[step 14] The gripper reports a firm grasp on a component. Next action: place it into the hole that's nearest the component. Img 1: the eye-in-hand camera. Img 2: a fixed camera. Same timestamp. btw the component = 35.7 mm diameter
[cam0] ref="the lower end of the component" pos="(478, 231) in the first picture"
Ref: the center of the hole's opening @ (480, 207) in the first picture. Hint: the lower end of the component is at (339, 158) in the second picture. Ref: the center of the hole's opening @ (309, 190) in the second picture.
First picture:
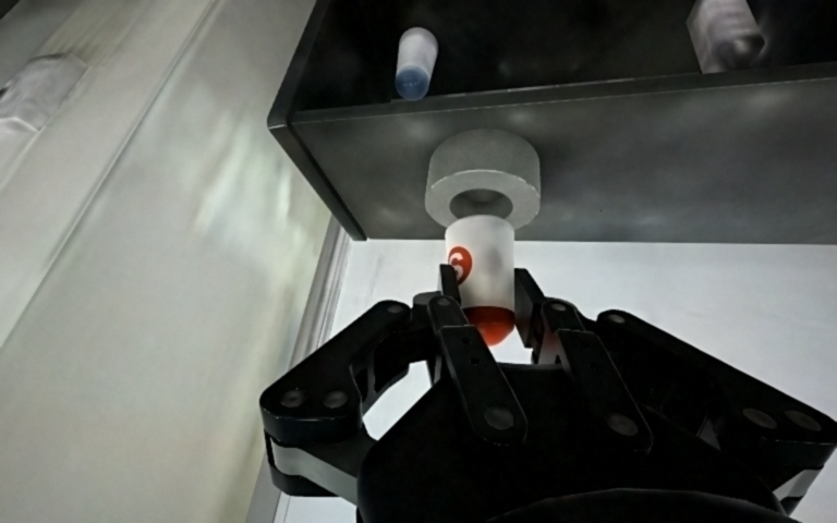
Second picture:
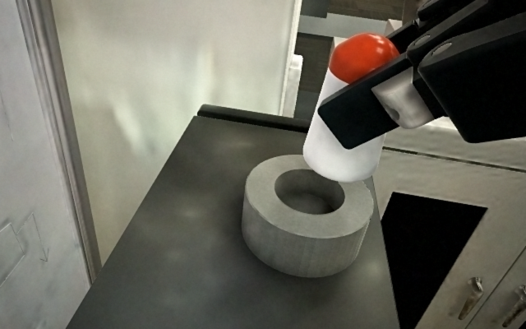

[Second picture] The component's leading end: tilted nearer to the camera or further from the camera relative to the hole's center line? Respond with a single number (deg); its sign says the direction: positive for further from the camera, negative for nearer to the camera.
5
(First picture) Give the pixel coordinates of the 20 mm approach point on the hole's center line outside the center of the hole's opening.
(478, 237)
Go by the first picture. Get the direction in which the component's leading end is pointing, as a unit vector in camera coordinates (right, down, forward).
[0.03, -0.90, 0.43]
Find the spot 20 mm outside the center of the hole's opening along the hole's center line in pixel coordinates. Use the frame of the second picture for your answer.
(316, 158)
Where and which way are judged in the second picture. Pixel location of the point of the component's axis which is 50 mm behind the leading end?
(367, 61)
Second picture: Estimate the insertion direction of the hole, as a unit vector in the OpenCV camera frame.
[-0.10, 0.81, 0.57]
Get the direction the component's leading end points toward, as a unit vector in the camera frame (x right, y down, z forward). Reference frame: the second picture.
[-0.09, 0.76, 0.65]
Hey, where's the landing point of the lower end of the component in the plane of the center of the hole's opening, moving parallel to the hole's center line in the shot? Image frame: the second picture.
(329, 194)
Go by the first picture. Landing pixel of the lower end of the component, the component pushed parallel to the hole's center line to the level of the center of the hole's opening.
(480, 197)
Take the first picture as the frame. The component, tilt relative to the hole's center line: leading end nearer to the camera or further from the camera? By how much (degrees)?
0°
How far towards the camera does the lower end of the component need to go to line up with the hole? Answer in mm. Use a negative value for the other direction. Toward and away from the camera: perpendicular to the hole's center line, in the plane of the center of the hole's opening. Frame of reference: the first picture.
-10.5
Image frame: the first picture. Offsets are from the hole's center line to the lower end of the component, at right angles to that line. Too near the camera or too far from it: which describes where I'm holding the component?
Too near the camera.
